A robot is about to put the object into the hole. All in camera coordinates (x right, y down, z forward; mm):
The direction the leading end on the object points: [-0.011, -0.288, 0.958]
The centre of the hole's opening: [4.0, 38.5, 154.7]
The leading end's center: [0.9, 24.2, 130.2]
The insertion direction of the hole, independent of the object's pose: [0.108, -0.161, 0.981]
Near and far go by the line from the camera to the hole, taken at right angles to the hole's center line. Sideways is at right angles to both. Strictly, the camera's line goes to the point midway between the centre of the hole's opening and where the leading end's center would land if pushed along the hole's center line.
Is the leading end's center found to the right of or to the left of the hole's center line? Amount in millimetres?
4.8 mm left
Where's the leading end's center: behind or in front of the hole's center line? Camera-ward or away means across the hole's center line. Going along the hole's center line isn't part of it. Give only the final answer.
In front
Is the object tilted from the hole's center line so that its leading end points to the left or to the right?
Left
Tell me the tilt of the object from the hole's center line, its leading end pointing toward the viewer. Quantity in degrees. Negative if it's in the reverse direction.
6
